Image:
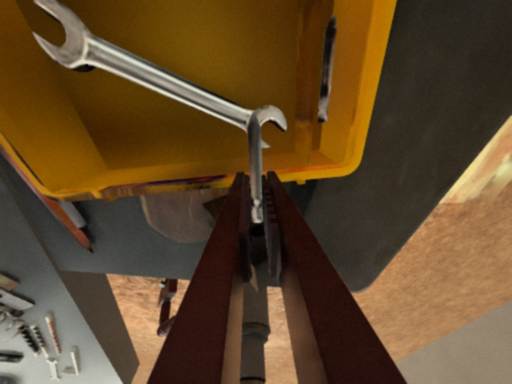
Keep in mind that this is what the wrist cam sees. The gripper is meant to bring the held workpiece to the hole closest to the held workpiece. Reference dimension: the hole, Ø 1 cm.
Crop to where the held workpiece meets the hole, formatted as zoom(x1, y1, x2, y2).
zoom(220, 160, 320, 260)
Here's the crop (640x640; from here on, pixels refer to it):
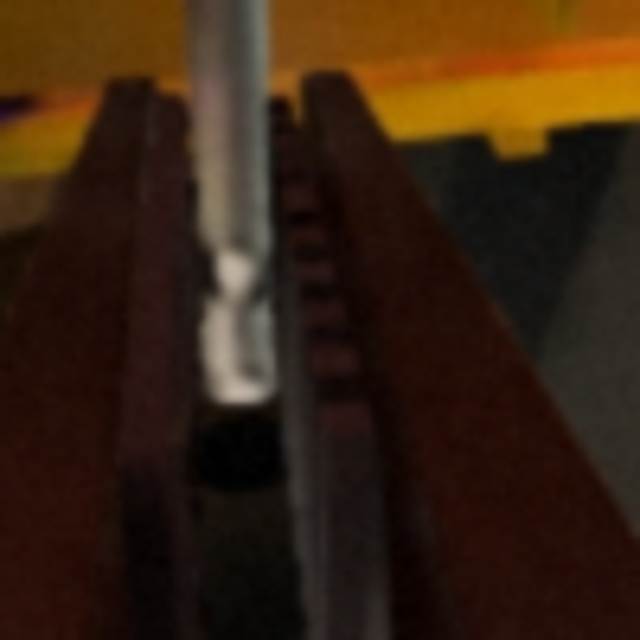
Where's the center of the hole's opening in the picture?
[240, 453]
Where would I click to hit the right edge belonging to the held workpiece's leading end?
[277, 387]
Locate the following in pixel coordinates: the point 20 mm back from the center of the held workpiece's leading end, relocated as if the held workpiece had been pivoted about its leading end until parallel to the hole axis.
[216, 177]
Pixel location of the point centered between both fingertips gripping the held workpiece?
[232, 203]
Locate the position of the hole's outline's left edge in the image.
[183, 460]
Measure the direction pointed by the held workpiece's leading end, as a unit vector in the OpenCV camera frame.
[0.04, 0.96, 0.27]
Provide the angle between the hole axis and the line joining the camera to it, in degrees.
49
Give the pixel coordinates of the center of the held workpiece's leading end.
[240, 389]
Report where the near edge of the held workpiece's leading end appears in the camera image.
[243, 406]
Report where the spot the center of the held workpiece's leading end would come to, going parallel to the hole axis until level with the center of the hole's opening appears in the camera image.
[248, 454]
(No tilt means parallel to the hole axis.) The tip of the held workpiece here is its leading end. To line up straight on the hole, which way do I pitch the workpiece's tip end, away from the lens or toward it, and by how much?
Away from the lens, 11°
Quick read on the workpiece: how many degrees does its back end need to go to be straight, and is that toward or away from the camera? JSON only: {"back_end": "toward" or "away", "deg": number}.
{"back_end": "toward", "deg": 11}
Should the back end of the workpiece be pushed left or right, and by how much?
Left, 4°
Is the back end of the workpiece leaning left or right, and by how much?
Right, 4°
